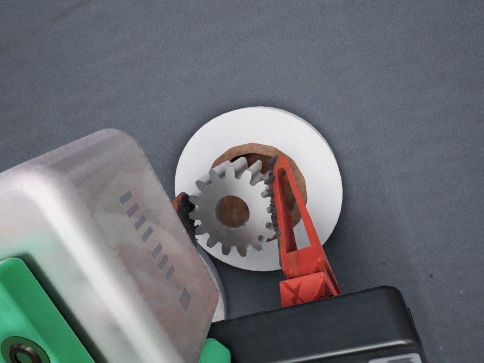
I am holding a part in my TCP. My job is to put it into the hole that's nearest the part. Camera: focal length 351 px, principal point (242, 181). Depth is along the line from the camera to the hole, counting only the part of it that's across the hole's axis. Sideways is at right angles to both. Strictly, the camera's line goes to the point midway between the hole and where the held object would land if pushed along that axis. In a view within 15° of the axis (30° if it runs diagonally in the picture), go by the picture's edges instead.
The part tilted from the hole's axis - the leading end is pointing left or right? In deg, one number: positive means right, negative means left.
2.7
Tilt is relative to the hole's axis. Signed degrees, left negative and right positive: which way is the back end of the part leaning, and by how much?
-2.7°
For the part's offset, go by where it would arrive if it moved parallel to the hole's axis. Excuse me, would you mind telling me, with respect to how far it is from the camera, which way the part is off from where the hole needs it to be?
Too near the camera
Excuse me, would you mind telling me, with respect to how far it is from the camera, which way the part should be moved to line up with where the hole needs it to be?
Farther from the camera
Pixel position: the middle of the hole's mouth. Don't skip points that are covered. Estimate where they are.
(254, 194)
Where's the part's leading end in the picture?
(244, 197)
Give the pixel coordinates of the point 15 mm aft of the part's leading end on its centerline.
(237, 206)
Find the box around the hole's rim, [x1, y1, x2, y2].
[214, 153, 296, 233]
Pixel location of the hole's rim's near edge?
(276, 159)
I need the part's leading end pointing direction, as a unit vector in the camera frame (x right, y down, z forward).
[0.23, -0.22, 0.95]
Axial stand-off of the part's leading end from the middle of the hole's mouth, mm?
21.2 mm
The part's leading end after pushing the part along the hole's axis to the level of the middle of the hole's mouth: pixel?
(251, 187)
